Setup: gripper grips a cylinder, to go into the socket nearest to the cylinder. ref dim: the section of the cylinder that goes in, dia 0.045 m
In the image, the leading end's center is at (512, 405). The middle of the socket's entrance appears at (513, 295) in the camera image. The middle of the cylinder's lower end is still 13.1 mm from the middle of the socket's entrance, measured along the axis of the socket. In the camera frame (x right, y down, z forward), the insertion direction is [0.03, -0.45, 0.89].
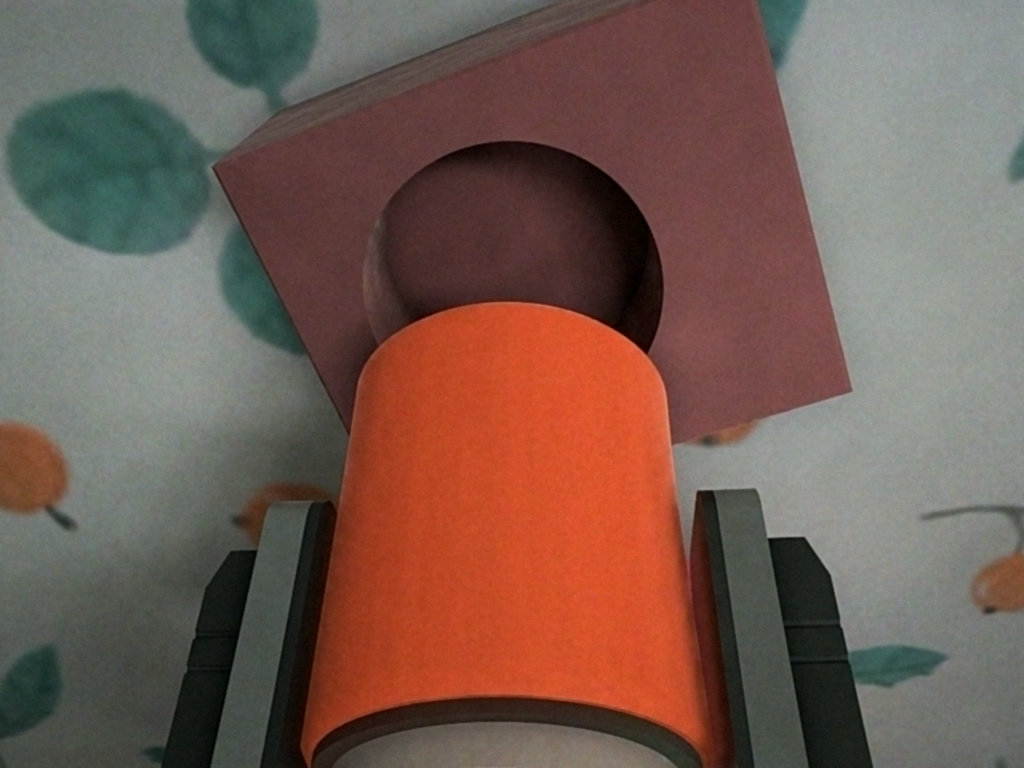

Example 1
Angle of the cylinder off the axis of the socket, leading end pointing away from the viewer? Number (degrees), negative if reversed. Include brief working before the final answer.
If it were straight, the cylinder would be seen about 28° from end-on
It's seen about 52° from end-on
Its back end leans 52 - 28 = 24° away from the viewer, so its leading end points toward the viewer
Answer: -24
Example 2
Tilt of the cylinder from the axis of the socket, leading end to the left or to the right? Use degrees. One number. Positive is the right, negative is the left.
-2
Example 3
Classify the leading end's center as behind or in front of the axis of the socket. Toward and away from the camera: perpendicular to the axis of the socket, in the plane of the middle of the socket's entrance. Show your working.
Leading end at (512, 405), socket at (513, 295)
Gap along the axis ≈ 13.1 mm
Pushed straight in, it lands at (514, 366)
Its miss has a component of 70.7 px away from the viewer
Scale that way ≈ 6.03 px/mm
Offset = 70.7 / 6.03 = 11.7 mm
Answer: behind
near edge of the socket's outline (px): (523, 140)
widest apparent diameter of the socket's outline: 302 px
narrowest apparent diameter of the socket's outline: 286 px
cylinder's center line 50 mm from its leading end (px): (503, 764)
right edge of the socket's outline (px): (666, 305)
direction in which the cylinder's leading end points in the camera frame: [0.02, -0.78, 0.63]
